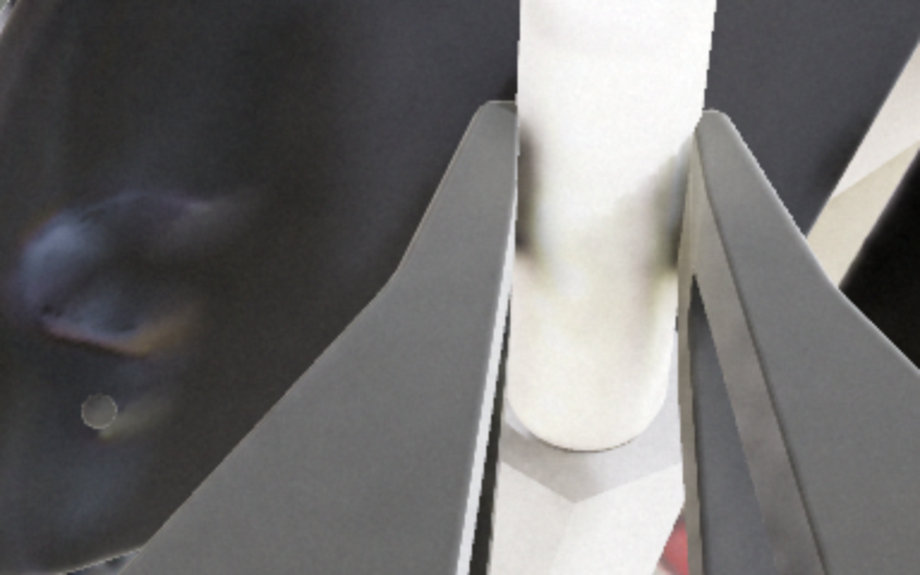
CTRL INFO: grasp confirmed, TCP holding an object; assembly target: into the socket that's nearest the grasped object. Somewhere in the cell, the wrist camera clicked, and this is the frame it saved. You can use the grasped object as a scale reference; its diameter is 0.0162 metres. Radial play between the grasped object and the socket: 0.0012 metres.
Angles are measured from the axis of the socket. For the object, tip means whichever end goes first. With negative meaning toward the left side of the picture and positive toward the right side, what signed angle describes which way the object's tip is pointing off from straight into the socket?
+10°
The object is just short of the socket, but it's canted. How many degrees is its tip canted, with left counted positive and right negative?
-10°
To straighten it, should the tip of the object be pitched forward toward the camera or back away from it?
The tip should be pitched forward toward the camera.
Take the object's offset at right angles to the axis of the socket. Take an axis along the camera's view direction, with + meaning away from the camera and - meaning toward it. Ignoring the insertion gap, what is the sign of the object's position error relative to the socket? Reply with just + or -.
-
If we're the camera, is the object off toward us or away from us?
toward us
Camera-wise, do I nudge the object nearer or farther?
farther
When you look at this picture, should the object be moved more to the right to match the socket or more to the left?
left
